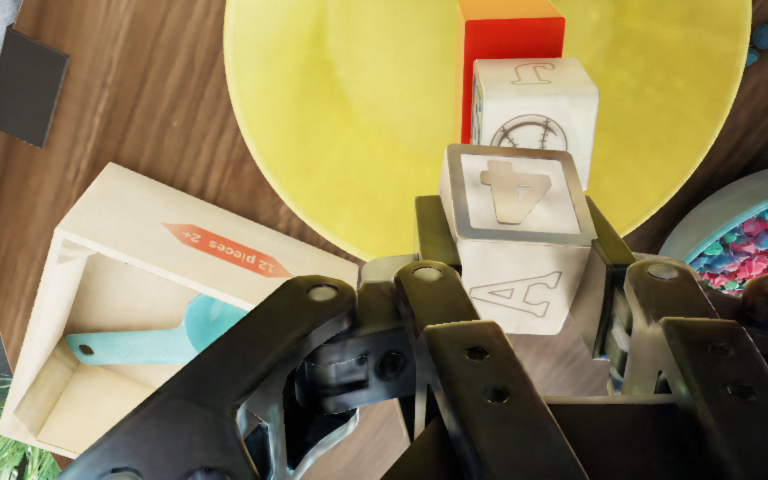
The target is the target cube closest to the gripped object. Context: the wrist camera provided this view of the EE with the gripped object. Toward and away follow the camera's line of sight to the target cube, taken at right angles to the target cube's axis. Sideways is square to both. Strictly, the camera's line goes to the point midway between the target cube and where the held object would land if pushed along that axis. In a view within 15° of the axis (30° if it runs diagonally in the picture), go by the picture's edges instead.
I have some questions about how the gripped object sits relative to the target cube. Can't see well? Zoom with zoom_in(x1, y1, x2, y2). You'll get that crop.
zoom_in(300, 0, 630, 330)
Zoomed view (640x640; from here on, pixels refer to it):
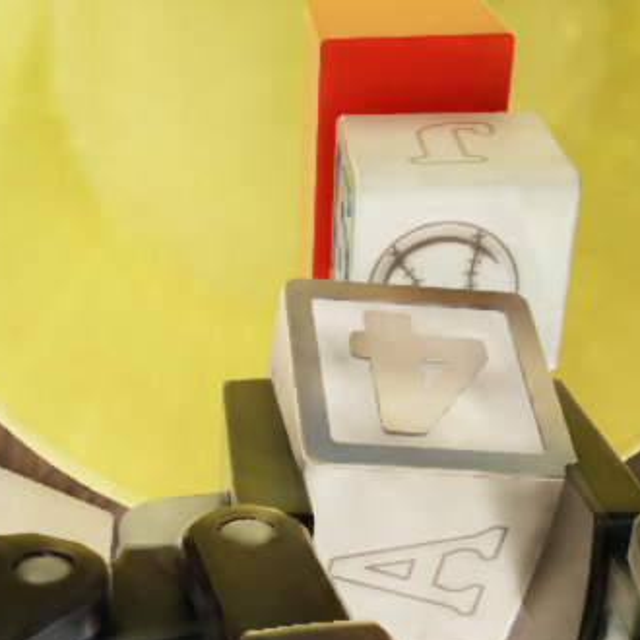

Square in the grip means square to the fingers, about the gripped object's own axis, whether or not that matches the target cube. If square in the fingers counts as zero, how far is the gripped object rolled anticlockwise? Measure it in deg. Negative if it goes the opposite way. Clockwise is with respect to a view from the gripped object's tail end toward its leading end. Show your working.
Across its leading end, its midline runs from [263, 371] to [493, 384]
Square in the fingers, that would run from [262, 378] to [495, 377]
So it's rolled about 5° clockwise
Answer: -5

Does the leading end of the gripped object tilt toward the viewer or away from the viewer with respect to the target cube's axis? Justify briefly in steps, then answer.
If it were straight, the gripped object would be seen about 28° from end-on
It's seen about 43° from end-on
Its tail end leans 43 - 28 = 15° away from the viewer, so its leading end points toward the viewer
Answer: toward

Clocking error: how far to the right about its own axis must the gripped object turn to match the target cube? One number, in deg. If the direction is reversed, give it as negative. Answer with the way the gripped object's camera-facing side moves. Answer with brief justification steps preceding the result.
Across its leading end, its midline runs from [263, 371] to [493, 384]
Matched to the target cube, that would run from [262, 382] to [496, 373]
So it's rolled about 7° to the right
Answer: -7

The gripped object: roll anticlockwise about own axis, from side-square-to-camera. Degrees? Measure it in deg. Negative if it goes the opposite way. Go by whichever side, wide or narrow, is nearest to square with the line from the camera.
-20

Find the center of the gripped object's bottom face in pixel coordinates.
[378, 378]

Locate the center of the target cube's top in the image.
[459, 282]

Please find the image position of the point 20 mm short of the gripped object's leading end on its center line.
[401, 494]

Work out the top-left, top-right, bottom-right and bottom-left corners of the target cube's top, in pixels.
[354, 181], [584, 177], [557, 375], [345, 377]

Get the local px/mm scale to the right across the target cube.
7.4

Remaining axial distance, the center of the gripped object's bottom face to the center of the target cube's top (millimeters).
24.6 mm

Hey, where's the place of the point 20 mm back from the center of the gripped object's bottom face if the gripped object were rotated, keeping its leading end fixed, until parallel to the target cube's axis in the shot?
[398, 460]

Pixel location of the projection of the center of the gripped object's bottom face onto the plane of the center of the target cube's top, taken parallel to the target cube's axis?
[360, 296]

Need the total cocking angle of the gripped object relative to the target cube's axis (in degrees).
15
